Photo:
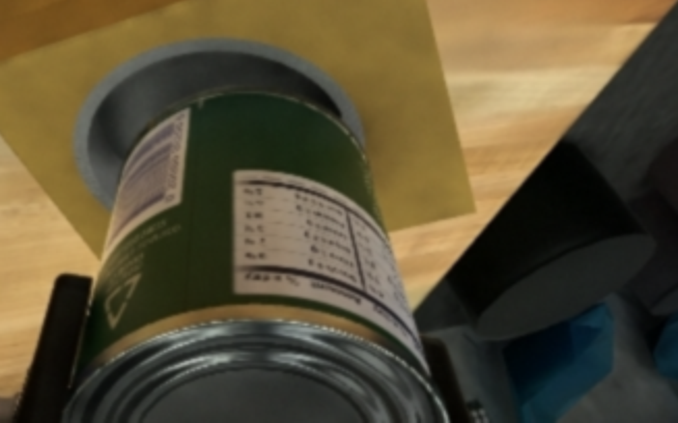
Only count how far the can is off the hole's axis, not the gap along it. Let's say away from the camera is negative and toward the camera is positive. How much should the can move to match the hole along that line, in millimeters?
+6 mm
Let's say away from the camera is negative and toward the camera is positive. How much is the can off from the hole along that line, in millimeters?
-6 mm
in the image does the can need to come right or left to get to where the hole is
left
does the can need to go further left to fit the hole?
yes
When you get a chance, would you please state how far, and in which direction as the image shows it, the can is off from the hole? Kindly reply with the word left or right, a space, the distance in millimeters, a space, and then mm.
right 7 mm
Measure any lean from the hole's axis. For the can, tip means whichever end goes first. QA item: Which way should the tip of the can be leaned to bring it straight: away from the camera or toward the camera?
The tip should be leaned 11° toward the camera.
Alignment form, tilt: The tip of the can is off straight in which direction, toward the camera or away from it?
The tip is off straight by 11° away from the camera.
